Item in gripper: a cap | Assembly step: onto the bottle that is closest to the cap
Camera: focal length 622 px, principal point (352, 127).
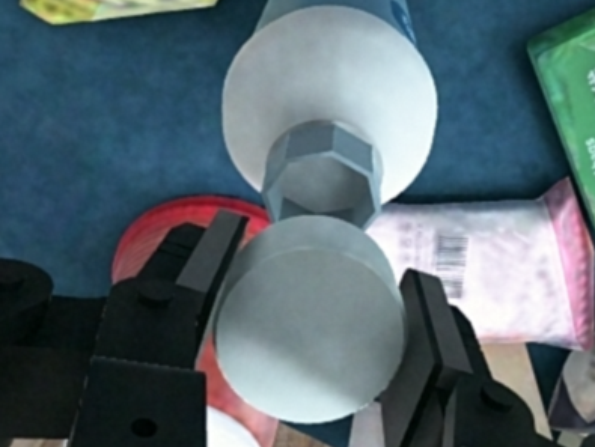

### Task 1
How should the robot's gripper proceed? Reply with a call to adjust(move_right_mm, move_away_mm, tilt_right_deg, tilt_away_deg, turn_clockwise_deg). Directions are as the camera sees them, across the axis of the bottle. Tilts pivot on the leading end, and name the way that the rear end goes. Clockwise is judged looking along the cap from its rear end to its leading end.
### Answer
adjust(0.3, -2.9, -2, 19, 0)
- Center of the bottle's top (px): (321, 202)
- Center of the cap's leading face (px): (311, 297)
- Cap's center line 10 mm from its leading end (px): (311, 320)
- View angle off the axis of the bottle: 35°
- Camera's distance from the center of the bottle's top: 15.7 cm
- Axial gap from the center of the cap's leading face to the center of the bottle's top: 30 mm
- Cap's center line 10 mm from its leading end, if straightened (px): (308, 334)
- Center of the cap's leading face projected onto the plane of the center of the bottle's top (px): (319, 211)
